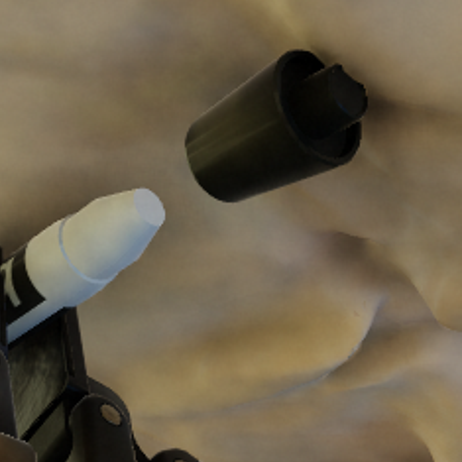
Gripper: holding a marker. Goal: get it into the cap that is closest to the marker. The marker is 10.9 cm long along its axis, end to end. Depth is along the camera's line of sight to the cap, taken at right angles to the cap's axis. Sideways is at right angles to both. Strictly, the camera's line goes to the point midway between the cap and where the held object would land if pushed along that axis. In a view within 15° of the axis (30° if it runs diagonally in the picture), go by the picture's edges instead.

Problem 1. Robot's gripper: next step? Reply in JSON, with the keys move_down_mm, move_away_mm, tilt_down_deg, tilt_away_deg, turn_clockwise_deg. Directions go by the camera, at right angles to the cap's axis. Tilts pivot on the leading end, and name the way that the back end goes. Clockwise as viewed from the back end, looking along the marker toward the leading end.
{"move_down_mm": -1.6, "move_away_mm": -2.6, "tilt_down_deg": -6, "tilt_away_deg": 10, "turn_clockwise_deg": 0}
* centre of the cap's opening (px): [219, 159]
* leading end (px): [149, 206]
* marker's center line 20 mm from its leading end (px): [83, 252]
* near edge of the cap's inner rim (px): [193, 173]
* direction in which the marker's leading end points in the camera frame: [0.67, -0.47, -0.57]
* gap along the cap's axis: 23 mm
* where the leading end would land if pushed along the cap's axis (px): [232, 163]
